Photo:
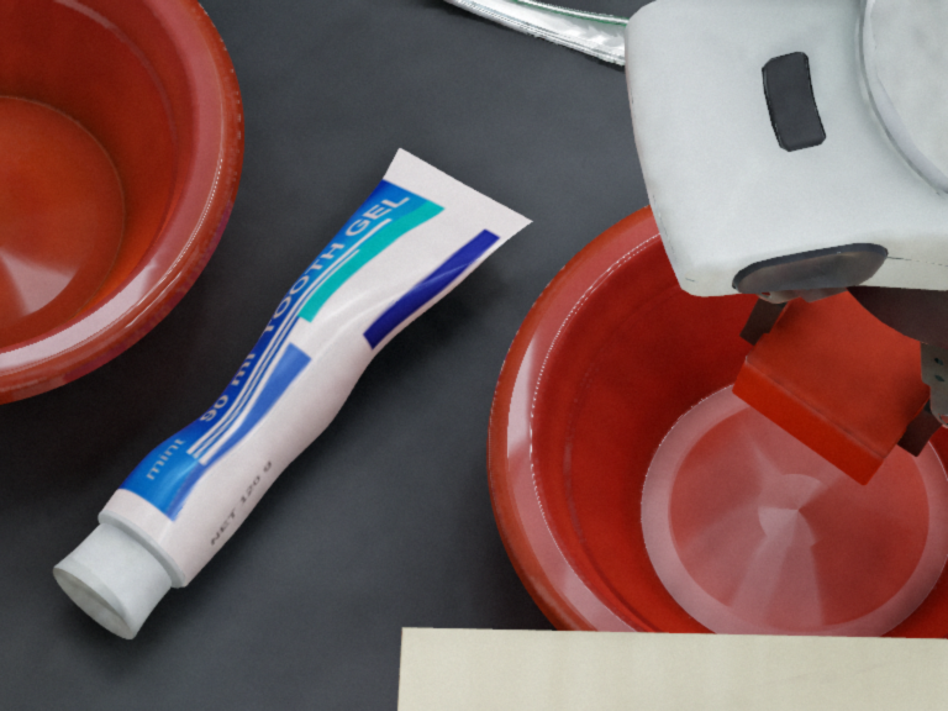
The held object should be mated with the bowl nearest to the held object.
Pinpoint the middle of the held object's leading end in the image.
(844, 374)

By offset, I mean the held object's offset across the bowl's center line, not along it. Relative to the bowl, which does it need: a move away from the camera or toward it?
toward

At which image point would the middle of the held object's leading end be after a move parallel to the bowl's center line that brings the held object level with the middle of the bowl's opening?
(842, 388)

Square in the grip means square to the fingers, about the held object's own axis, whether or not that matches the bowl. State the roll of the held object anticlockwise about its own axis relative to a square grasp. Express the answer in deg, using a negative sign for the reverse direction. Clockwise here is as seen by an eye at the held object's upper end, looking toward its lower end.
-1

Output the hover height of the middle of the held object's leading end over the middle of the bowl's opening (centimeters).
0.9 cm

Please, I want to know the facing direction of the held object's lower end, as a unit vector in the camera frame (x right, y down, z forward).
[-0.01, 0.21, 0.98]

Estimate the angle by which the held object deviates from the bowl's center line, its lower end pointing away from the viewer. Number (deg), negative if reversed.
15

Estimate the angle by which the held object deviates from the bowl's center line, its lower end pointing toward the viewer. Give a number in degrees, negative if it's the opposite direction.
-15

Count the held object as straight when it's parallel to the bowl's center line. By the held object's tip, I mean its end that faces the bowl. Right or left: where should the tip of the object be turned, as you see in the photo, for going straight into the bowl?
right

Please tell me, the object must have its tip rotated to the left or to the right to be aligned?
To the right.

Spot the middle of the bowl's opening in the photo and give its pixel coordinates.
(802, 438)

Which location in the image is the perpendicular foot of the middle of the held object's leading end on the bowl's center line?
(804, 424)

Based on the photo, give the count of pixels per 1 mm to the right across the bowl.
3.6

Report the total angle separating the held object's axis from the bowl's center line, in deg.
16°

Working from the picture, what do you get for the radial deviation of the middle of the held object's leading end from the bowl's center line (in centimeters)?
2.0 cm
